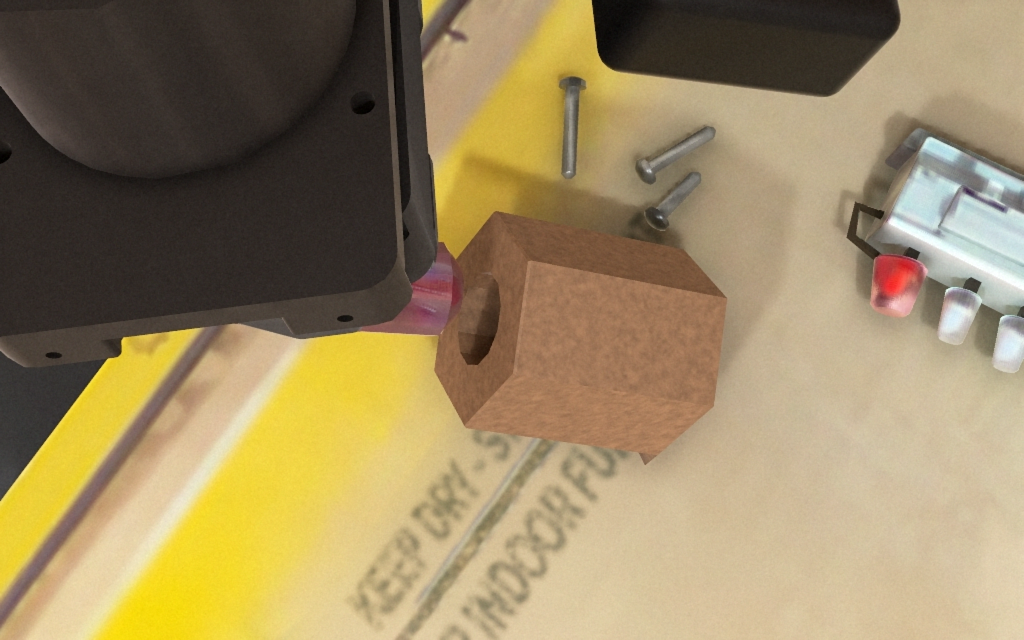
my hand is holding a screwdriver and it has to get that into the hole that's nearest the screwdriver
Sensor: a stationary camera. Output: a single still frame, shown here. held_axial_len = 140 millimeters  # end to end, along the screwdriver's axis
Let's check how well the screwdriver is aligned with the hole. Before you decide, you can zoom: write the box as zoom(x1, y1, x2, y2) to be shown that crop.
zoom(330, 180, 570, 420)
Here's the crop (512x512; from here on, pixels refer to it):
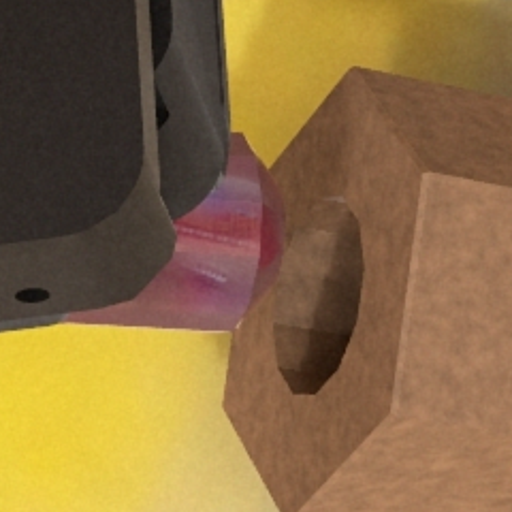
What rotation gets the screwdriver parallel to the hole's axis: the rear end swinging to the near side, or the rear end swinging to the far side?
near side
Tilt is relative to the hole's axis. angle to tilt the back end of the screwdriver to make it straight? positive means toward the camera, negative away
+5°
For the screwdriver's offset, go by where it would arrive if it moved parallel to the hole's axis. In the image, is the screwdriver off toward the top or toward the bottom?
Top
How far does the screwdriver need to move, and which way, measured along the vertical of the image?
5 mm toward the bottom
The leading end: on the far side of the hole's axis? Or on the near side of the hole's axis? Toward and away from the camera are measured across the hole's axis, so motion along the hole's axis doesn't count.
near side
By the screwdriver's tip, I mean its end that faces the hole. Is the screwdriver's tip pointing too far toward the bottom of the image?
No
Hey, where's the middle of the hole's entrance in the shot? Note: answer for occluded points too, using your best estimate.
[317, 295]
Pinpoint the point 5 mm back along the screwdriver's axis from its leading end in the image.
[220, 232]
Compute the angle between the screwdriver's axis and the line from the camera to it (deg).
72°
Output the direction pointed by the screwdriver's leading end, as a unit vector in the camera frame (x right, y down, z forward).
[0.94, 0.06, 0.34]
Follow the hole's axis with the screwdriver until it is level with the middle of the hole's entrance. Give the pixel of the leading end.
[348, 250]
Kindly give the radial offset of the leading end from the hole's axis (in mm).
8 mm
